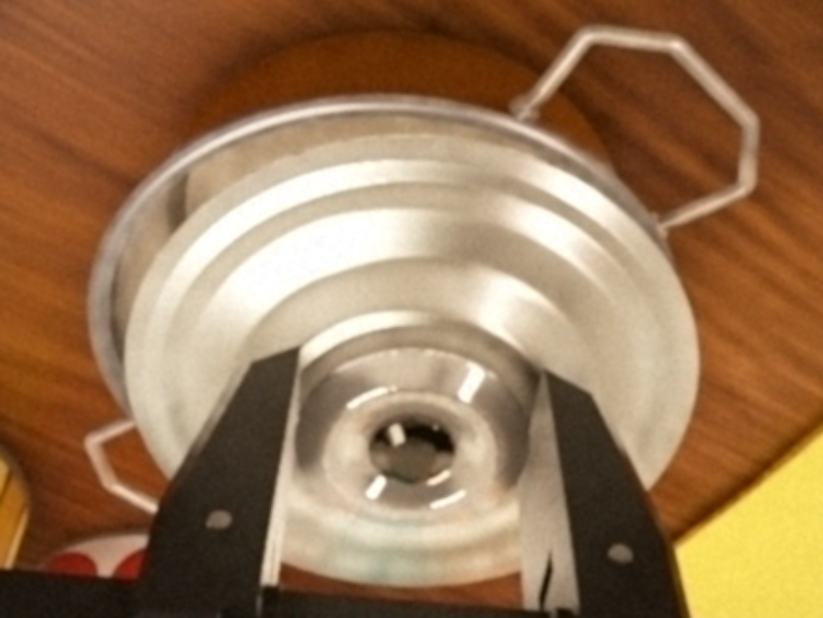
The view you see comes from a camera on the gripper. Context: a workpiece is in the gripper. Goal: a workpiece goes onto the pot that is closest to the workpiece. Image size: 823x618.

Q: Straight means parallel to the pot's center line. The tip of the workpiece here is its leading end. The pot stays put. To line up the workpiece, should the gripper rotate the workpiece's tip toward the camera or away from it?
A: Rotate the tip 7° toward the camera.
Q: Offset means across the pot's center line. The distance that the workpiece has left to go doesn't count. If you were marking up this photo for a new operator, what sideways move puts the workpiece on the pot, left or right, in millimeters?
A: Left, 4.4 mm
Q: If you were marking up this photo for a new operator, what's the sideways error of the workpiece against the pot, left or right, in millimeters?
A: Right, 4.4 mm
